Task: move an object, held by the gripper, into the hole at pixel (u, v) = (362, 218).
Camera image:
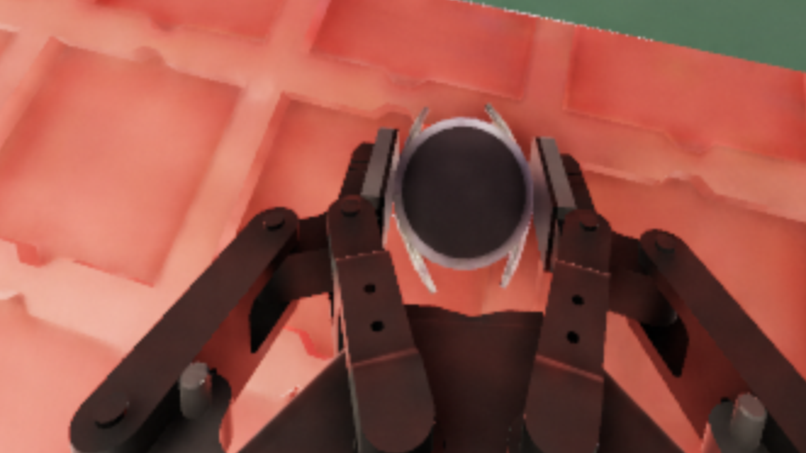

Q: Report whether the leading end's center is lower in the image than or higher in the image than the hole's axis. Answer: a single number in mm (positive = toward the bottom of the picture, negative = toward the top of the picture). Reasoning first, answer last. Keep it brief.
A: Leading end at [461, 192], hole at [362, 218]
Gap along the axis ≈ 5.2 mm
Pushed straight in, it lands at [462, 194]
Its miss has a component of 22.7 px toward the top of the picture
Scale that way ≈ 3.11 px/mm
Offset = 22.7 / 3.11 = 7.3 mm
So: -7.3
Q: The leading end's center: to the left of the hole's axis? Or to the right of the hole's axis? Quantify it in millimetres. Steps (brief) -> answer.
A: Leading end at [461, 192], hole at [362, 218]
Gap along the axis ≈ 5.2 mm
Pushed straight in, it lands at [462, 194]
Its miss has a component of 99.1 px right
Scale that way ≈ 2.88 px/mm
Offset = 99.1 / 2.88 = 34.4 mm
So: right, 34.4 mm
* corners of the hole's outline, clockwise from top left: [286, 78], [516, 133], [464, 405], [187, 315]
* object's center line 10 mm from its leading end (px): [463, 189]
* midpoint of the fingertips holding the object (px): [464, 164]
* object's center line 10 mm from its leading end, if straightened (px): [460, 187]
